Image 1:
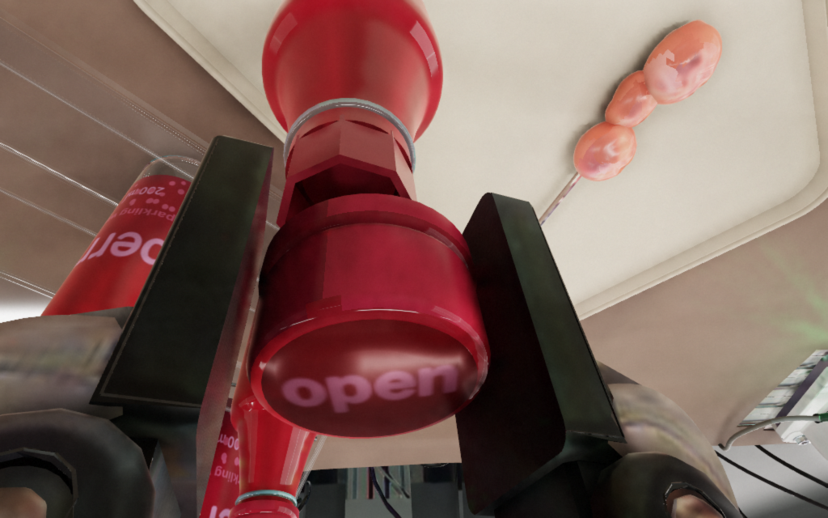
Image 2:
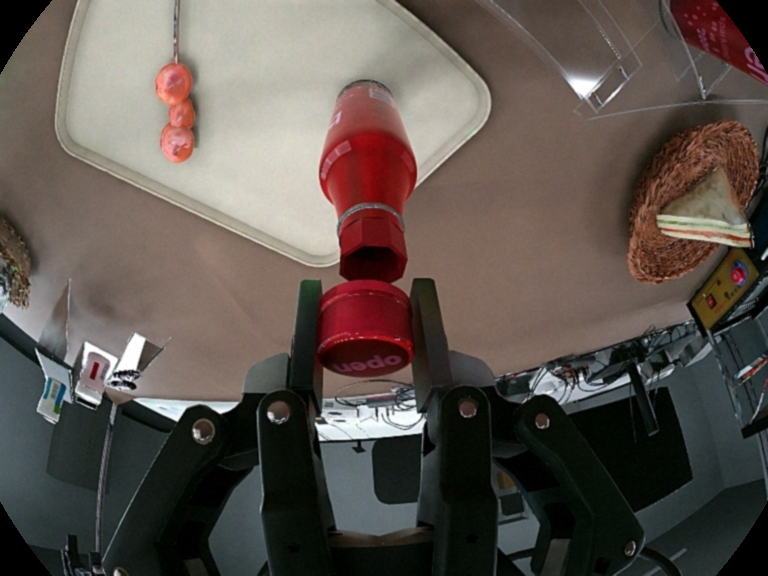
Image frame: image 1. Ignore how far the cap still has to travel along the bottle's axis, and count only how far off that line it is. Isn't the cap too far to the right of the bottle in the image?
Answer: Yes

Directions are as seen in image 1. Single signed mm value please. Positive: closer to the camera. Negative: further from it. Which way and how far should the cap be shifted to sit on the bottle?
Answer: -1.5

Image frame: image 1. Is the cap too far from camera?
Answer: No

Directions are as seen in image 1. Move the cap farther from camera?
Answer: Yes
